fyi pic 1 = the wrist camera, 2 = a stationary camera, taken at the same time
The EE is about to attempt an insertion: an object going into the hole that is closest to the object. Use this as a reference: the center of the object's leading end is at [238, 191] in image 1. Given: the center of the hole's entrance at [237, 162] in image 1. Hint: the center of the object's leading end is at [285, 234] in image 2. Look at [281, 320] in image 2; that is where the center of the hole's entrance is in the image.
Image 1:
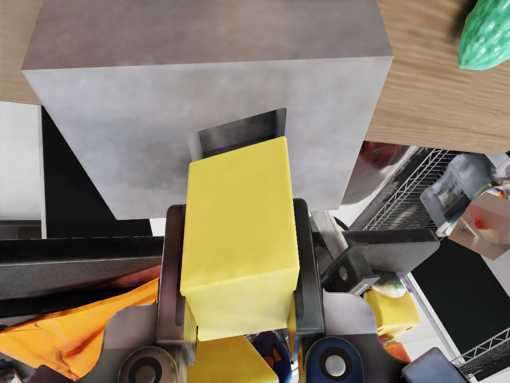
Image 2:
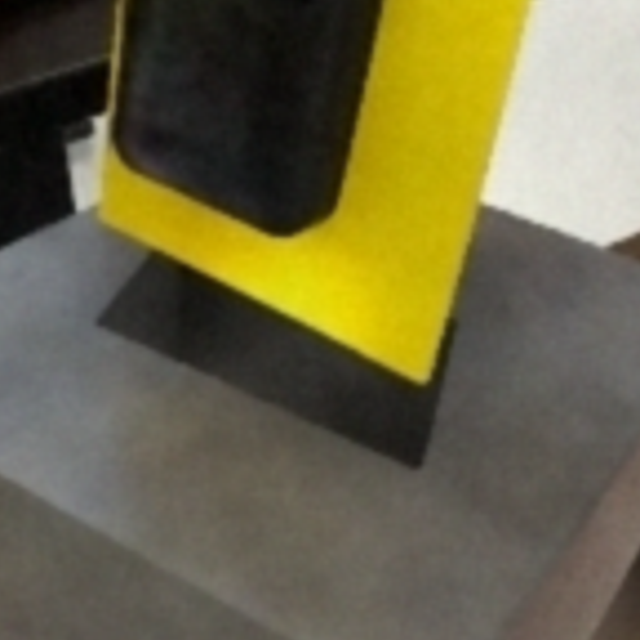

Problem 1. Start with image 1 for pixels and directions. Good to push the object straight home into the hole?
No. Tilt the object's tail end 5° farther from the camera, pivoting on its leading end. Then slide it straight in.
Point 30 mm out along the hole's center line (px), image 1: [240, 250]
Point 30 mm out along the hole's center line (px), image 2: [304, 59]
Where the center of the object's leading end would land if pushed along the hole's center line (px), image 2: [278, 319]
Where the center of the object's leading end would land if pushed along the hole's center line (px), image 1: [237, 163]
